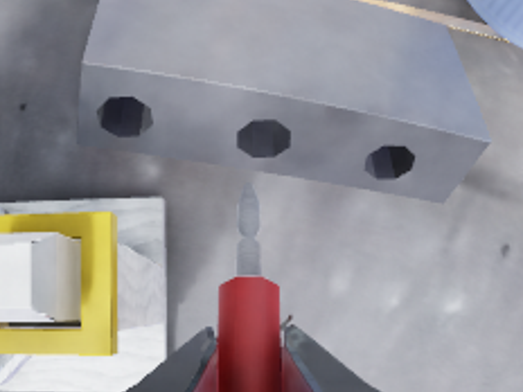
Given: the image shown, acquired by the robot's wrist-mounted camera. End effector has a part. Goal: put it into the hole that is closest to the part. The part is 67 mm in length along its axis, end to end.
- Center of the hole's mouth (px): (263, 139)
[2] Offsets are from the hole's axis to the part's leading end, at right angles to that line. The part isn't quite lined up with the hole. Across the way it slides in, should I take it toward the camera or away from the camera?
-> away
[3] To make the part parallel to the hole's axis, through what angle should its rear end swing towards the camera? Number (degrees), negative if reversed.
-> 1
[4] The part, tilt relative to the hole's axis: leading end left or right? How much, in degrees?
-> Right, 1°
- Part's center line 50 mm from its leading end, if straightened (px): (252, 359)
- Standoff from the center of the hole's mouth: 18 mm
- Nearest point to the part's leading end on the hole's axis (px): (266, 188)
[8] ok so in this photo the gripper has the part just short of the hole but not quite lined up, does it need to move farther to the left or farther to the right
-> farther to the right
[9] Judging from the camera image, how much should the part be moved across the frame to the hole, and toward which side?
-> 5 mm toward the right
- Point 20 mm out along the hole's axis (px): (266, 193)
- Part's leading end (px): (248, 185)
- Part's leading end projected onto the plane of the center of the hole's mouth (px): (247, 135)
